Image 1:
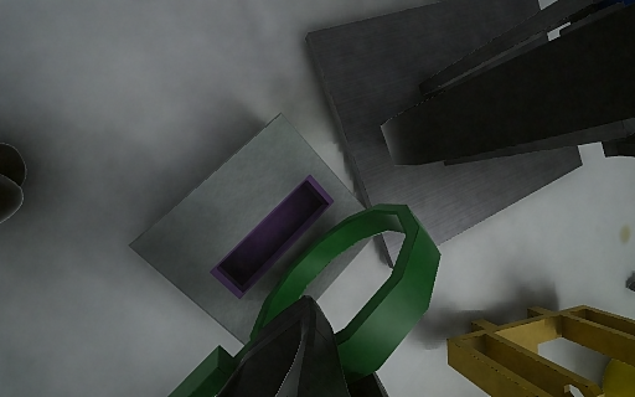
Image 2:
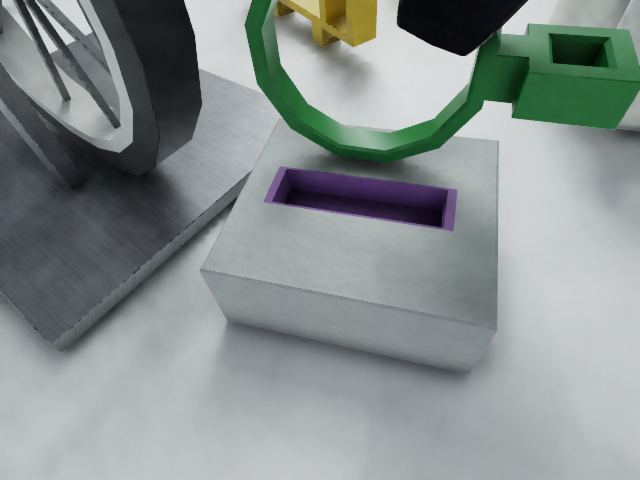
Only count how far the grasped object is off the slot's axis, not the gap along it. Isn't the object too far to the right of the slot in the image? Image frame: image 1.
Yes
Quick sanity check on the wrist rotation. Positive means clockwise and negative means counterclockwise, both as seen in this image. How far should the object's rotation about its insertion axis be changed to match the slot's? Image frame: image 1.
-1.6°
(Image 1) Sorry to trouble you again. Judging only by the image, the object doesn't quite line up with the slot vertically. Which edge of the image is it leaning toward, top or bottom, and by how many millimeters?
Bottom, 13.8 mm
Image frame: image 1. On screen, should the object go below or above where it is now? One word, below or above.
above
